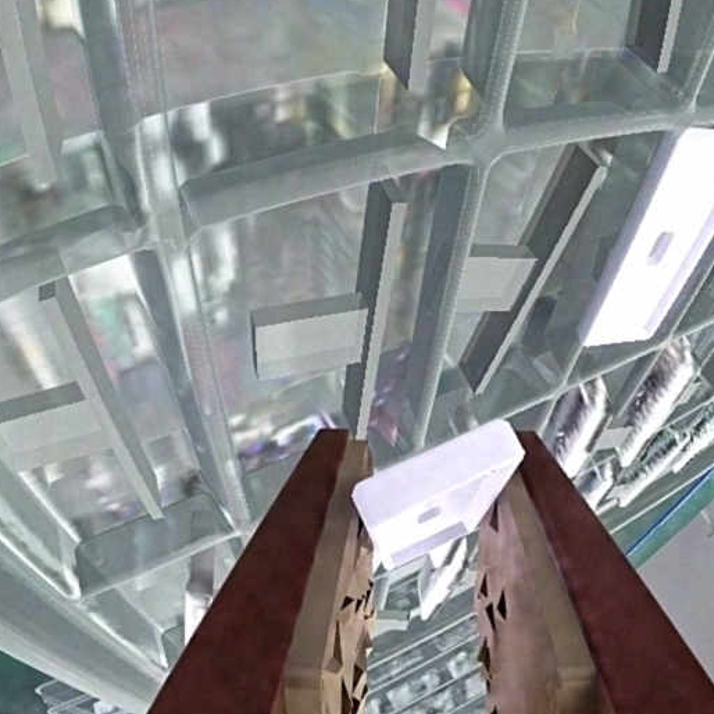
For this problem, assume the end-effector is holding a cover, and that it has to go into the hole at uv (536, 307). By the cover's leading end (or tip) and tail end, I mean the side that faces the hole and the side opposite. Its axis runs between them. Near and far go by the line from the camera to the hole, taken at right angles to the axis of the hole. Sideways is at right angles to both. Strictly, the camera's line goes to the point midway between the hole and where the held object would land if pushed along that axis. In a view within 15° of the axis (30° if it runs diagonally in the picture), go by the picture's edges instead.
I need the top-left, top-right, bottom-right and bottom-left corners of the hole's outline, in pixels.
[494, 159], [674, 131], [556, 389], [424, 447]

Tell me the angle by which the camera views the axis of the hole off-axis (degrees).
63

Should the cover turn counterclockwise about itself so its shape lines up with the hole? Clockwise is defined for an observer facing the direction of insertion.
no

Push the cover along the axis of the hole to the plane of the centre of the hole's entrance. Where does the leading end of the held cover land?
[370, 413]

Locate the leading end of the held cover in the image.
[423, 499]

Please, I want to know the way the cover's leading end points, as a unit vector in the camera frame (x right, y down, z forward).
[-0.43, -0.85, 0.29]

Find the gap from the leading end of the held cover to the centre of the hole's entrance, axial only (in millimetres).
11

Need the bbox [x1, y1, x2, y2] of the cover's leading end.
[347, 411, 507, 548]

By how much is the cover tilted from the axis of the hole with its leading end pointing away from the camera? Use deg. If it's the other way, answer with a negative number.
-9

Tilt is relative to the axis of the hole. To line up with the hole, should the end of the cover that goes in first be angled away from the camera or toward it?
away
